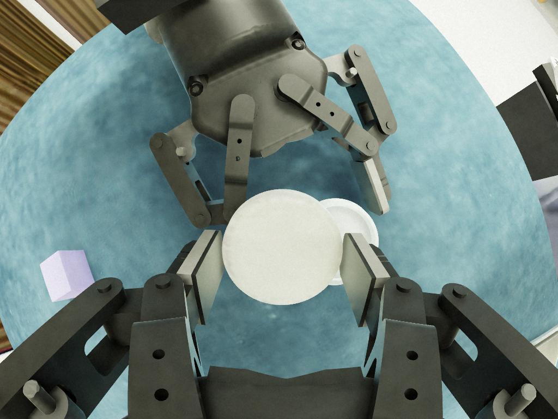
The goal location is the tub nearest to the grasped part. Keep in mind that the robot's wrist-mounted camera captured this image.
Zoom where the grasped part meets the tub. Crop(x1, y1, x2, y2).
crop(70, 89, 400, 419)
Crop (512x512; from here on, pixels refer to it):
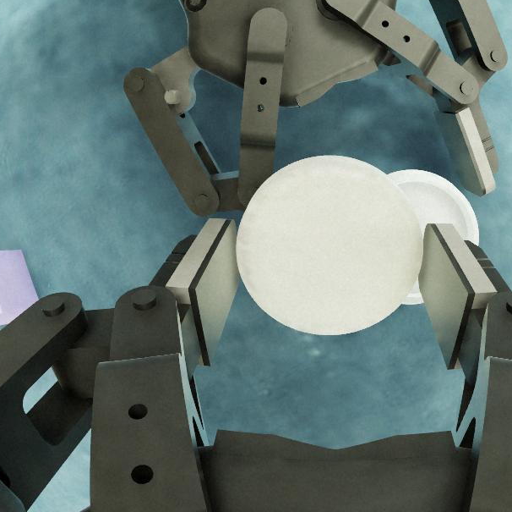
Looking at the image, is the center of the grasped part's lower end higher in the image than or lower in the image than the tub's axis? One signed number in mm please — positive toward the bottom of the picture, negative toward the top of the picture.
1
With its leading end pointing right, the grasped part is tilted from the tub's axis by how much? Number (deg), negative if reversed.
-2
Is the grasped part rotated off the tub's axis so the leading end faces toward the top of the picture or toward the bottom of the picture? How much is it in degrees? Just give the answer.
19° up
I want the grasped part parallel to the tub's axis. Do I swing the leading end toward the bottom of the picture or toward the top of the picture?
Down
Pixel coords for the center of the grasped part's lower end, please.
(329, 243)
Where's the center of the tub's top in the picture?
(418, 238)
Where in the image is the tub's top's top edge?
(417, 173)
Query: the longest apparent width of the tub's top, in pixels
129
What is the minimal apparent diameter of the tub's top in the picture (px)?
122
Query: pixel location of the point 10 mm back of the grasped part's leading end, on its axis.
(330, 257)
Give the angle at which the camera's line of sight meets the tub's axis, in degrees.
12
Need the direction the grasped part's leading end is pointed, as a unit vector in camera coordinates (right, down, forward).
[-0.01, -0.24, 0.97]
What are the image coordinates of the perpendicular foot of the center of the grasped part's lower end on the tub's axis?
(424, 240)
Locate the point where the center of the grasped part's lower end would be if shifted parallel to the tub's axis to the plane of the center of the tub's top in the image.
(330, 242)
